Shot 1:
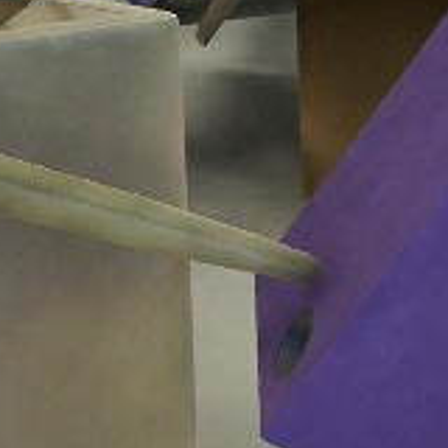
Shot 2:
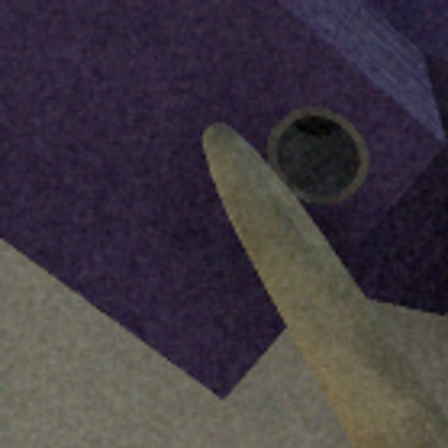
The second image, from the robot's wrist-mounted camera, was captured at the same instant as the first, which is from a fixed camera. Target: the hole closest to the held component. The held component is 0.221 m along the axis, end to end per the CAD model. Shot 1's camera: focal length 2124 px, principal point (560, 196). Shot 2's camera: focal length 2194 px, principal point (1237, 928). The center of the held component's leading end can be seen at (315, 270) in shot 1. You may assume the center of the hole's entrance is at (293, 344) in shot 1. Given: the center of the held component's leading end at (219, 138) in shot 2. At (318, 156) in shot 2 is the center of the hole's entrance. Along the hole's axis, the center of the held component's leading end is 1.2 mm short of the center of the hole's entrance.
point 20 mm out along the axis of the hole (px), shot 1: (80, 240)
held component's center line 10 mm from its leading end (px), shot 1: (201, 239)
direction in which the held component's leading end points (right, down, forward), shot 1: [0.88, 0.27, 0.38]
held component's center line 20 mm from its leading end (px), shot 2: (276, 231)
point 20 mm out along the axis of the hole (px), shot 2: (321, 224)
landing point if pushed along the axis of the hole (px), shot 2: (219, 134)
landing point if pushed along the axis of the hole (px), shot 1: (327, 276)
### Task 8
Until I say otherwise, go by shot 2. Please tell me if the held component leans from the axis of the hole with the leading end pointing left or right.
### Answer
left
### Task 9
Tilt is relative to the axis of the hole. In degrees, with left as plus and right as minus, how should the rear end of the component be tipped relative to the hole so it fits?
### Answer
+10°
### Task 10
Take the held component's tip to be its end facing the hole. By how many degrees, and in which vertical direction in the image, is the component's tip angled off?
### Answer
5° up
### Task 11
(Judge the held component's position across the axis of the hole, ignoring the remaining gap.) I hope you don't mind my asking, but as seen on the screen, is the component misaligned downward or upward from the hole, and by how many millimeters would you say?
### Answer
Upward, 2 mm
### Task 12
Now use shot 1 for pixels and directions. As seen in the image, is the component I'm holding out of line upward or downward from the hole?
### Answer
upward
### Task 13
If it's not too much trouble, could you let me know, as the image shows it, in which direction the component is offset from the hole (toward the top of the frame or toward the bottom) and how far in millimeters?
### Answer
Toward the top of the frame, 6 mm
